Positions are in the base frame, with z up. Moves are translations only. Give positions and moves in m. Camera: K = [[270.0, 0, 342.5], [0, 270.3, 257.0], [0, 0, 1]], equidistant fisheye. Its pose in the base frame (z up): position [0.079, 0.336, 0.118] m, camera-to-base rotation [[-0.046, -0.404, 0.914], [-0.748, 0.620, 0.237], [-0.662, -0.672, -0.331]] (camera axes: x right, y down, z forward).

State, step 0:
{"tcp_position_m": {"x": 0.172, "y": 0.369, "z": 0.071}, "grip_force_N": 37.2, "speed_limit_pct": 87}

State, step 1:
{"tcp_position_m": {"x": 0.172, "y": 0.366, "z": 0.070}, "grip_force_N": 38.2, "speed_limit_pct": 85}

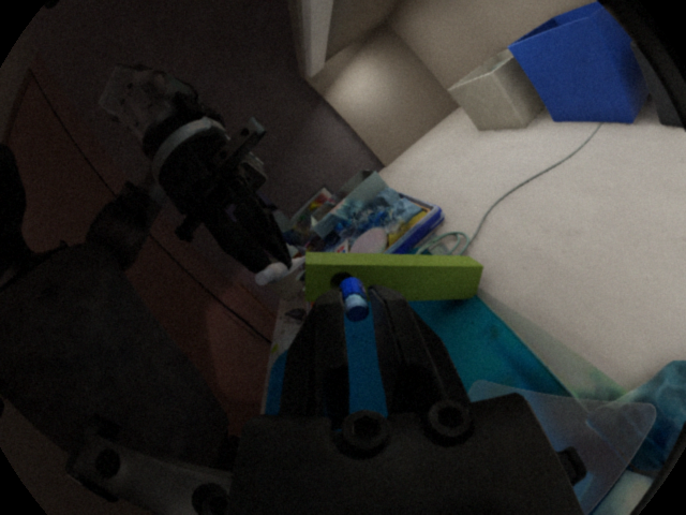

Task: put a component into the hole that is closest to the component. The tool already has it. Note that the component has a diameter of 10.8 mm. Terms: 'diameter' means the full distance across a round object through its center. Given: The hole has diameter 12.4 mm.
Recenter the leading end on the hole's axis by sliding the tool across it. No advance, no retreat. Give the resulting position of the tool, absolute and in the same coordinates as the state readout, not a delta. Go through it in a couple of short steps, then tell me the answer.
Now at {"x": 0.172, "y": 0.366, "z": 0.070}
Move by {"x": -0.001, "y": 0.006, "z": -0.004}
x: 0.172 - 0.001 = 0.171
y: 0.366 + 0.006 = 0.372
z: 0.070 - 0.004 = 0.066
Answer: {"x": 0.171, "y": 0.372, "z": 0.066}
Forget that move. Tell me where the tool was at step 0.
{"x": 0.172, "y": 0.369, "z": 0.071}
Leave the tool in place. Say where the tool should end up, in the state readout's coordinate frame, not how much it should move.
{"x": 0.172, "y": 0.366, "z": 0.070}
